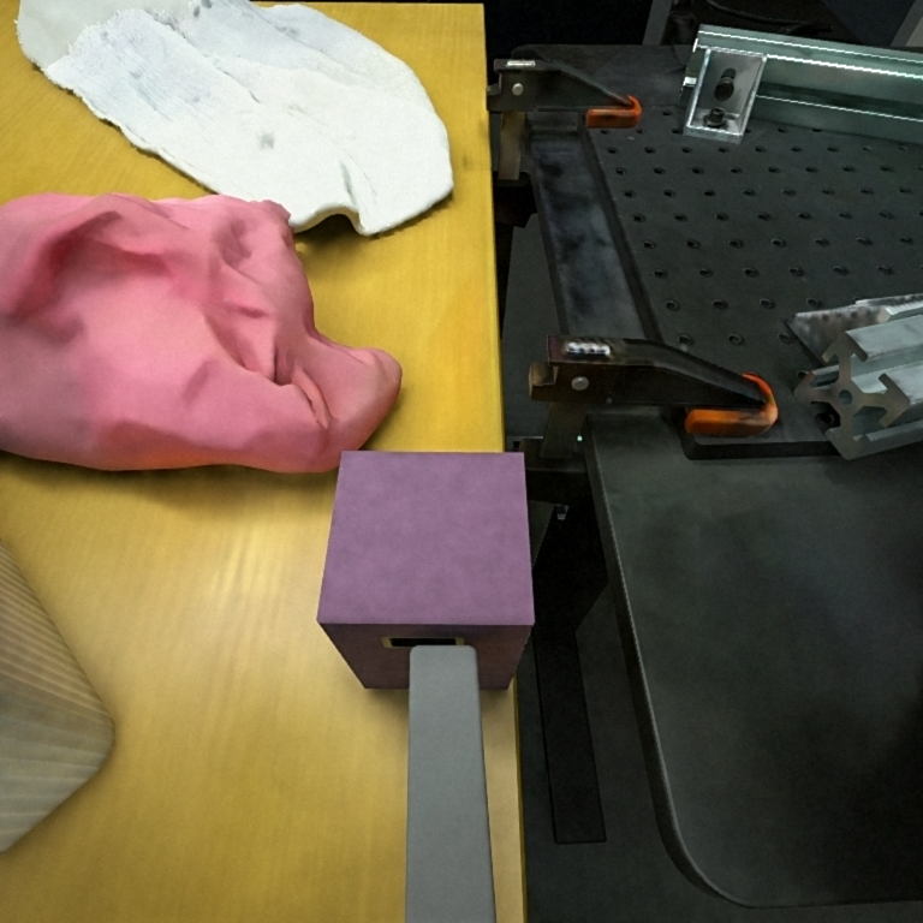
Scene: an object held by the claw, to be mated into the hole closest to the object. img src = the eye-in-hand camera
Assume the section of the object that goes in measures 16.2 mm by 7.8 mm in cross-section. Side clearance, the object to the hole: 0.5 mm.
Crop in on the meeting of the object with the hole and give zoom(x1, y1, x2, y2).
zoom(250, 533, 640, 923)
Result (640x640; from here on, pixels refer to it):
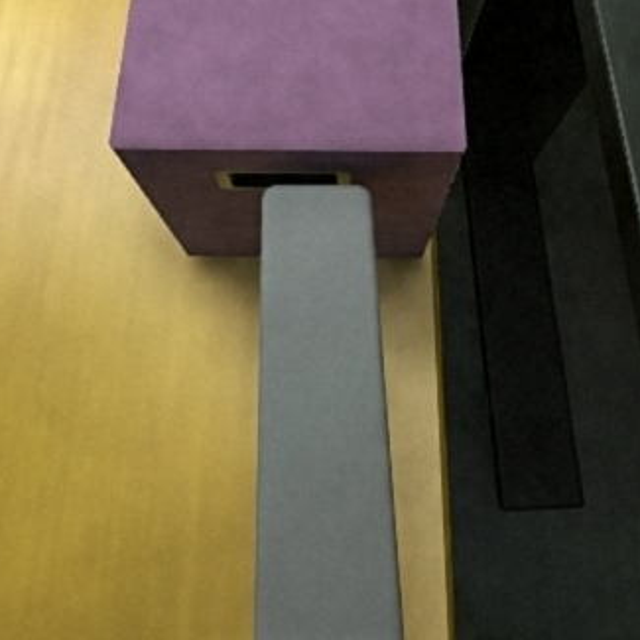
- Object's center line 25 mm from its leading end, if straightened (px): (311, 381)
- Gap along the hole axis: 3.3 mm
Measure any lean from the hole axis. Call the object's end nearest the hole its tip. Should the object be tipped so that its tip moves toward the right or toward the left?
Its tip should move toward the right.
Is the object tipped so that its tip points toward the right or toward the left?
Its tip points toward the left.
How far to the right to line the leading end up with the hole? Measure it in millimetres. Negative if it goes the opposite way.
-5.1
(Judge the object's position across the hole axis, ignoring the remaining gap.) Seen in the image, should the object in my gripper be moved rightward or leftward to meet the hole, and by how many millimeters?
Leftward, 5.1 mm
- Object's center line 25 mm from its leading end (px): (319, 368)
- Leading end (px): (315, 194)
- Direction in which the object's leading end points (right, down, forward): [-0.05, -0.65, 0.76]
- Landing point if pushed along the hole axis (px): (316, 172)
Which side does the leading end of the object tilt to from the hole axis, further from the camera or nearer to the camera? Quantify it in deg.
16° further
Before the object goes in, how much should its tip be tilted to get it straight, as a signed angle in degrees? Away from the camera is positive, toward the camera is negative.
-16°
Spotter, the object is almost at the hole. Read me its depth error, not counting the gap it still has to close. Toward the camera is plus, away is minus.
+5.4 mm
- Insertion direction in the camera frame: [0.01, -0.84, 0.55]
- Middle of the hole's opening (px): (283, 180)
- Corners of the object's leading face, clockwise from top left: (262, 184), (366, 177), (367, 204), (267, 211)
